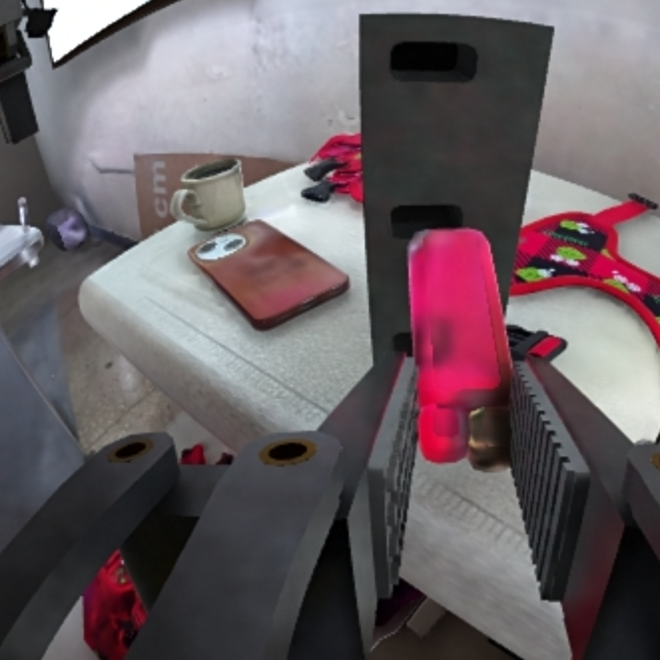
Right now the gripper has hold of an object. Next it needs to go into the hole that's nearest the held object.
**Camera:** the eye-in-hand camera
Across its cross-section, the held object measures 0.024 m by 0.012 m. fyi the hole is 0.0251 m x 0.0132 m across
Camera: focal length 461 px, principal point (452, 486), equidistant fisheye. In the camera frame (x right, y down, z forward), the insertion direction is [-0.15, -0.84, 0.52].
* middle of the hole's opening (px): (426, 221)
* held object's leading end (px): (446, 238)
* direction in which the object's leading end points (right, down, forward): [-0.09, -0.95, 0.29]
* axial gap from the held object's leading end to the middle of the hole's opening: 20.9 mm
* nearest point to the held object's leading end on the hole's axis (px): (433, 248)
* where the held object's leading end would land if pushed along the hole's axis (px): (438, 212)

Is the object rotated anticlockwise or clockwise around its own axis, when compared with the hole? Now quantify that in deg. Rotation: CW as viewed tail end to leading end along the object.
2.5 degrees anticlockwise

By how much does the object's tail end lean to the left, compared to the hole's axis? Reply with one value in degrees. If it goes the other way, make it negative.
6.6

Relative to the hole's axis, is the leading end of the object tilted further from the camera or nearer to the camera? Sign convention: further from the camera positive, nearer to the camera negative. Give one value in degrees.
-14.0

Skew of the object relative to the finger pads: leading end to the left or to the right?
left

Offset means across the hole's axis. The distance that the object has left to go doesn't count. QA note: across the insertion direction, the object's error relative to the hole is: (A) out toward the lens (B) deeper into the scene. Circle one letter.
A

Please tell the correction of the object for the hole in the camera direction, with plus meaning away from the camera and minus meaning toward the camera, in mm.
+2.3 mm
